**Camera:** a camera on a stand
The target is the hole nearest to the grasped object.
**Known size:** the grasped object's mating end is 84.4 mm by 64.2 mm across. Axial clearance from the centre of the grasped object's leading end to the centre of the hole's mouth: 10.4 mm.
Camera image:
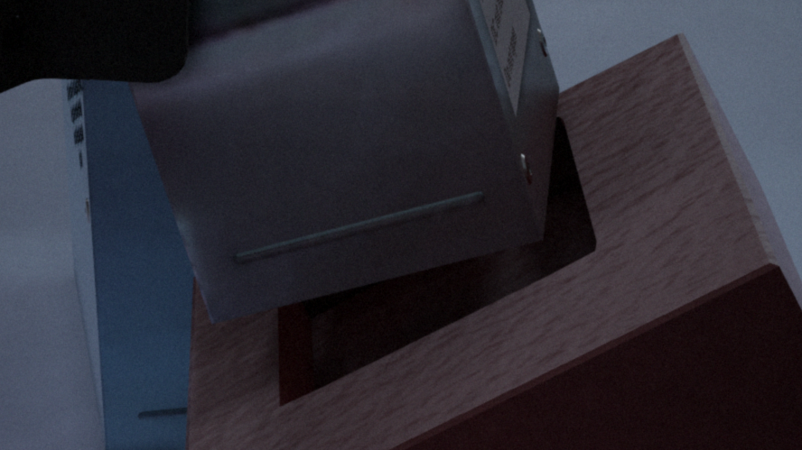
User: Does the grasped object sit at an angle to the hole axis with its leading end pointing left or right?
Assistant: left

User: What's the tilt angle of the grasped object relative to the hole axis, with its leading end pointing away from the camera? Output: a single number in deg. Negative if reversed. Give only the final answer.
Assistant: 2

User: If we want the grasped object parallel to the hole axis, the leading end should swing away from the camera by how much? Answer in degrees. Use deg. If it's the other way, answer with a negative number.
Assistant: -2

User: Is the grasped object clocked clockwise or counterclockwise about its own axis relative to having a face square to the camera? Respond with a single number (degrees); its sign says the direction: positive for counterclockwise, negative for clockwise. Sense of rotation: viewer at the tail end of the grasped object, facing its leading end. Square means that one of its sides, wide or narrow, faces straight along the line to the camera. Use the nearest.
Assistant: -11

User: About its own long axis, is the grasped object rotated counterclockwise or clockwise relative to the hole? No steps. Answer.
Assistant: clockwise

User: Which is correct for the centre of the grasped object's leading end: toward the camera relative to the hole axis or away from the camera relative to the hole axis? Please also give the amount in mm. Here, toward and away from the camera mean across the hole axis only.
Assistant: away, 6.7 mm

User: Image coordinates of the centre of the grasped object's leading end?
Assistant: (393, 201)

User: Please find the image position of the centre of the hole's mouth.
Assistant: (427, 253)

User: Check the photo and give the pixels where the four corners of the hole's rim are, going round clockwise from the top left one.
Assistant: (276, 256), (561, 113), (599, 250), (279, 408)

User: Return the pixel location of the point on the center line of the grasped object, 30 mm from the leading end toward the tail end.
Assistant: (347, 59)

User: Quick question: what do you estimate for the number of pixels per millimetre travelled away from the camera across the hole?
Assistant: 1.6

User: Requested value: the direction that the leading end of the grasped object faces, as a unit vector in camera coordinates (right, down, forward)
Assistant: [0.30, 0.89, 0.33]

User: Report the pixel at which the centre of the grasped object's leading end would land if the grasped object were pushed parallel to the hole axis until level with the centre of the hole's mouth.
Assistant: (418, 246)

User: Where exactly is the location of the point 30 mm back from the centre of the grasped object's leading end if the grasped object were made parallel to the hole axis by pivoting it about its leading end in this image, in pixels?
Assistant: (321, 69)
